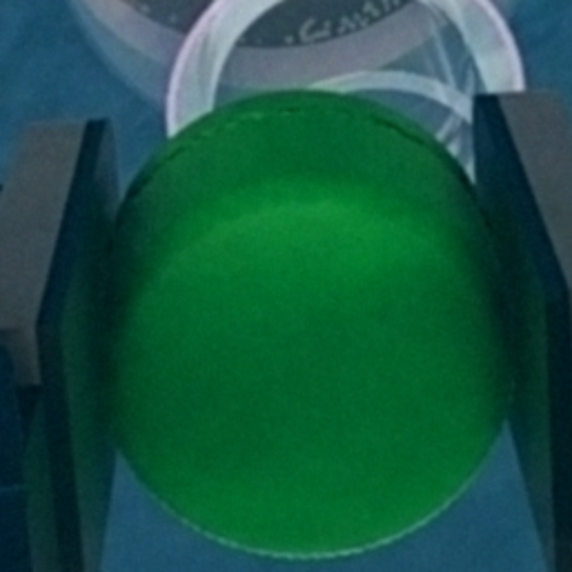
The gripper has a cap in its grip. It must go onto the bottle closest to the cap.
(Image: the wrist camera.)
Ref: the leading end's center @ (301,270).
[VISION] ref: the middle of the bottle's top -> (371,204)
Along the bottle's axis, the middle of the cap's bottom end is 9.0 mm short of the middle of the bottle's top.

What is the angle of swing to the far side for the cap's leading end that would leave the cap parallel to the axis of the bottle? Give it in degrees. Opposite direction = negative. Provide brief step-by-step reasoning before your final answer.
If it were straight, the cap would be seen about 33° from end-on
It's seen about 27° from end-on
Its rear end leans 33 - 27 = 6° to the near side, so its leading end points to the far side
Answer: -6
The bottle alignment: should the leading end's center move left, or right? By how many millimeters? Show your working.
Leading end at (301,270), bottle at (371,204)
Gap along the axis ≈ 9.0 mm
Pushed straight on, it lands at (290,210)
Its miss has a component of 80.6 px left
Scale that way ≈ 11.99 px/mm
Offset = 80.6 / 11.99 = 6.7 mm
Answer: right, 6.7 mm
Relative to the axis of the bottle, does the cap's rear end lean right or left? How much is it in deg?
left, 3 degrees
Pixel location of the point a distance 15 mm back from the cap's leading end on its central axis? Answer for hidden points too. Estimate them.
(308,368)
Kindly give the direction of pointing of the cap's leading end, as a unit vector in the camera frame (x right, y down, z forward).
[-0.03, -0.22, 0.97]
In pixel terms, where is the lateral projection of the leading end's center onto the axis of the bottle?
(386,263)
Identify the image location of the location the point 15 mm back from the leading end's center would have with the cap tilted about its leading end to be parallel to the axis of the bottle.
(322,387)
